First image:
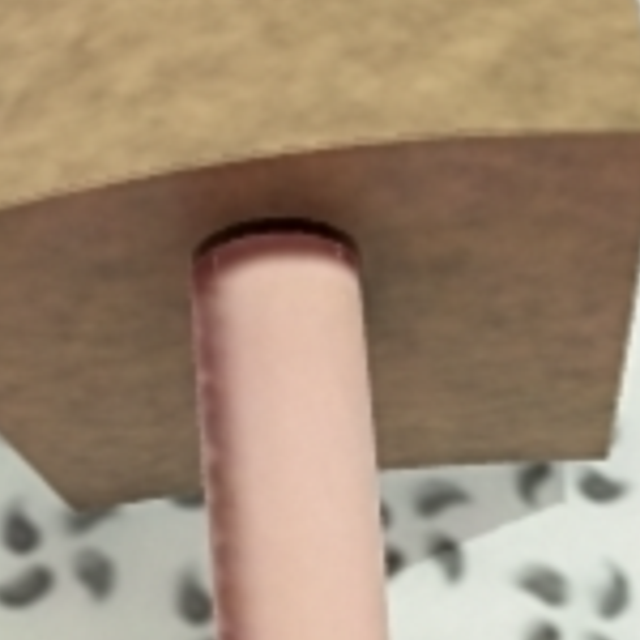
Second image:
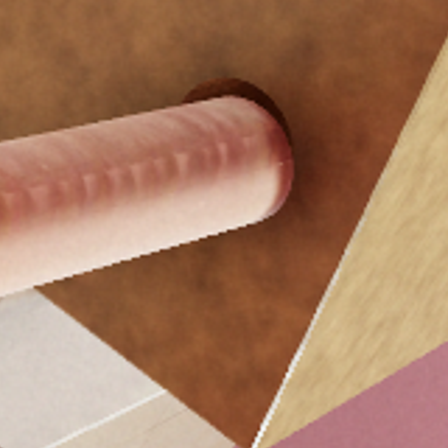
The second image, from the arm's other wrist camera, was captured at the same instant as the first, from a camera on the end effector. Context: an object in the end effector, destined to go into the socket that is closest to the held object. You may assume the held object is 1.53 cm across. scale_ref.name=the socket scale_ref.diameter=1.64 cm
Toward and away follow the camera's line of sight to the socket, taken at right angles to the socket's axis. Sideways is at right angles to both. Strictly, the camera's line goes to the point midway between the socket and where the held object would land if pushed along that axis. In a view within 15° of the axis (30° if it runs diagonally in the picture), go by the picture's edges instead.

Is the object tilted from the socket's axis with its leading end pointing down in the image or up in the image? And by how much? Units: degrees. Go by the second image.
down, 3°
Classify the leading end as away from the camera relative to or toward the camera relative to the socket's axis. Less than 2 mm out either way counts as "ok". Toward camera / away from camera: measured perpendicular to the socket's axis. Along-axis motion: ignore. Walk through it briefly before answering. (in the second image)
The second image: leading end at (237, 159), socket at (231, 142)
The first image: leading end at (273, 271), socket at (275, 262)
Let g be the gap along the axis, d the offset away from the second image's camera, and s the offset downward in the second image
s ≈ 2.1 mm
In the second image it looks 0.2 mm out along the axis: 0.52 g + 0.85 d - 0.01 s = 0.2
In the first image it looks 0.9 mm out along the axis: 0.83 g + 0.3 d - 0.47 s = 0.9
Solving: g = 2.8 mm, d = -1.5 mm
=> ok
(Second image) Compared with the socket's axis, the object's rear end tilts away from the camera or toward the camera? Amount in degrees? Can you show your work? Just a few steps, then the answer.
If it were straight, the object would be seen about 32° from end-on
It's seen about 35° from end-on
Its rear end leans 35 - 32 = 3° away from the camera, so its leading end points toward the camera
=> away, 3°
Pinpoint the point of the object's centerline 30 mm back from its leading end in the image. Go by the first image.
(295, 548)
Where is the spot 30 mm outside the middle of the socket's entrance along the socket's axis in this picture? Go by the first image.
(290, 522)
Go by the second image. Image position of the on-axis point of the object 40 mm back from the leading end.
(25, 211)
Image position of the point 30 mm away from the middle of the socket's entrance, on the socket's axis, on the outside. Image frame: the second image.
(97, 189)
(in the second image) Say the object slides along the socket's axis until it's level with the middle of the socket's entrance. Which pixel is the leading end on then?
(248, 155)
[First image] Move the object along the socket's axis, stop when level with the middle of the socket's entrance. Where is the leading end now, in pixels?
(272, 248)
